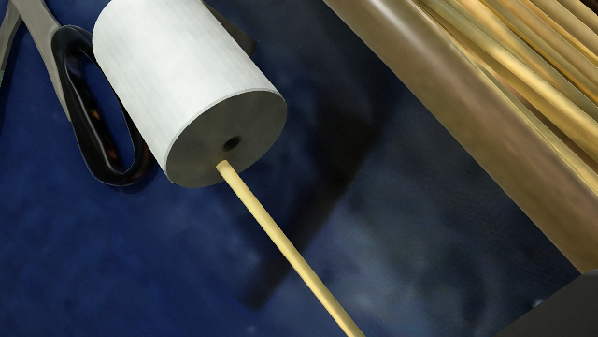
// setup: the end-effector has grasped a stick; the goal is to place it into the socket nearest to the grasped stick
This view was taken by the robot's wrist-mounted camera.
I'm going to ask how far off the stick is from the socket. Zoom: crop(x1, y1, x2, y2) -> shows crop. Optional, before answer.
crop(140, 110, 280, 250)
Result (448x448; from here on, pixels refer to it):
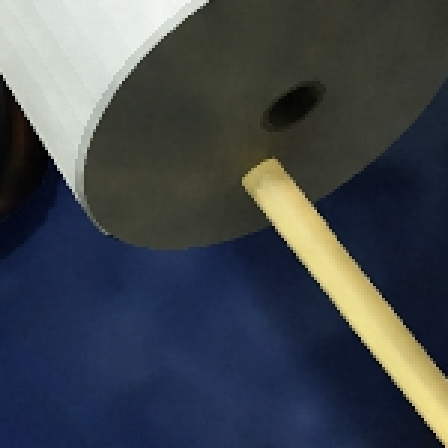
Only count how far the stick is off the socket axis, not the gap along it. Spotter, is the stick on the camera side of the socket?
No
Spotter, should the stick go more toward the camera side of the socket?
Yes
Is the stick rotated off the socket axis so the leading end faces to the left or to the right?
Left
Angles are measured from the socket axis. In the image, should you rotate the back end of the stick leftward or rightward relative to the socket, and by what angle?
Leftward, 4°
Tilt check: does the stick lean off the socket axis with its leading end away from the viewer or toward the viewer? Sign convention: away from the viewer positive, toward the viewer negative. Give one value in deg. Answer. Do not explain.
-15
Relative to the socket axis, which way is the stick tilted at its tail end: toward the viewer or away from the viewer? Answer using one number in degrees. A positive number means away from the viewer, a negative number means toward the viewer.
+15
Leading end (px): [258, 171]
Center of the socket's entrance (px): [293, 106]
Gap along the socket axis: 1.4 mm
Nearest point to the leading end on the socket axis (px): [300, 117]
